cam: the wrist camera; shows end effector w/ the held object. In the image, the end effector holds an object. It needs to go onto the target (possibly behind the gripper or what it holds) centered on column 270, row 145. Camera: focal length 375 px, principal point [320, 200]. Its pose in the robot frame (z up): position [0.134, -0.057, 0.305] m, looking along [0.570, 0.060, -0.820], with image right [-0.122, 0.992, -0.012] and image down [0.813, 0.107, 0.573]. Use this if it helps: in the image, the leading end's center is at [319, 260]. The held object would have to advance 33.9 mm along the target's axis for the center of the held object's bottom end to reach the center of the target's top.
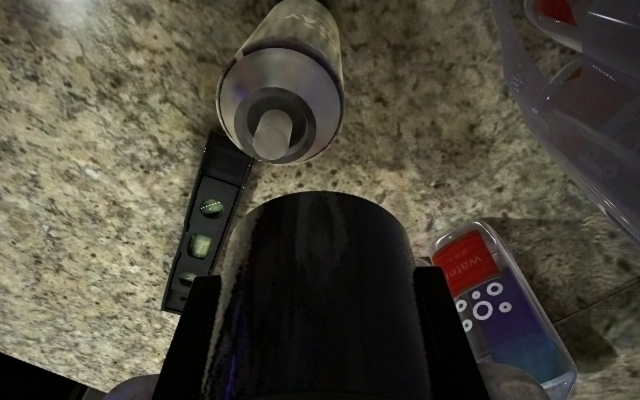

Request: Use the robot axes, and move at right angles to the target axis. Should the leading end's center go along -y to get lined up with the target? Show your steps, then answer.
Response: Move right ≈ -19.2 mm, along [0.02, 1.00, 0.00]
Move to the far side ≈ -16.9 mm, along [1.00, -0.02, 0.00]
y: -19.2 × 1.0 + -16.9 × -0.02 = -18.9 mm
Answer: Yes
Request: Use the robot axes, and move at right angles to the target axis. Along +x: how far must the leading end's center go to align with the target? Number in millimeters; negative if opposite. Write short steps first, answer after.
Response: Move right ≈ -19.2 mm, along [0.02, 1.00, 0.00]
Move to the far side ≈ -16.9 mm, along [1.00, -0.02, 0.00]
x: -19.2 × 0.02 + -16.9 × 1.0 = -17.3 mm
Answer: -17.3
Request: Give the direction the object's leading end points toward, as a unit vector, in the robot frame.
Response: [-0.10, -0.02, -0.99]
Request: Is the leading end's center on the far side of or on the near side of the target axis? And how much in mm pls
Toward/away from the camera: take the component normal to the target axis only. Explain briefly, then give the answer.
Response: Leading end at [319, 260], target at [270, 145]
Gap along the axis ≈ 33.9 mm
Pushed straight on, it lands at [320, 194]
Its miss has a component of 41.9 px to the far side
Scale that way ≈ 2.49 px/mm
Offset = 41.9 / 2.49 = 16.8 mm
Answer: 16.8 mm to the far side
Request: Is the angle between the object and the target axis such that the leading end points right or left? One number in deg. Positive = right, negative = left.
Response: -1
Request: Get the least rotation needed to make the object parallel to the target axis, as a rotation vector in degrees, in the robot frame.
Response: [1, -6, 0]
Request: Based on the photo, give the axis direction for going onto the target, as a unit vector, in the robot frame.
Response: [0.00, 0.00, -1.00]
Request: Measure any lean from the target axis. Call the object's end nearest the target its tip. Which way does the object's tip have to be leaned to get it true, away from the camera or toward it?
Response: Away
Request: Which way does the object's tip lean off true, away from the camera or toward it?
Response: Toward
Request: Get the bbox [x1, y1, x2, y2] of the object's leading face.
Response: [227, 190, 410, 311]
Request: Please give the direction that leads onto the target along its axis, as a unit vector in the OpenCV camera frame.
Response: [0.01, -0.57, 0.82]
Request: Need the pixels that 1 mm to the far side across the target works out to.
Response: 2.7
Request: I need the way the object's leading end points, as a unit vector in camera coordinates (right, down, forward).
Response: [0.00, -0.65, 0.76]
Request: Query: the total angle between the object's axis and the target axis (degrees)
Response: 6
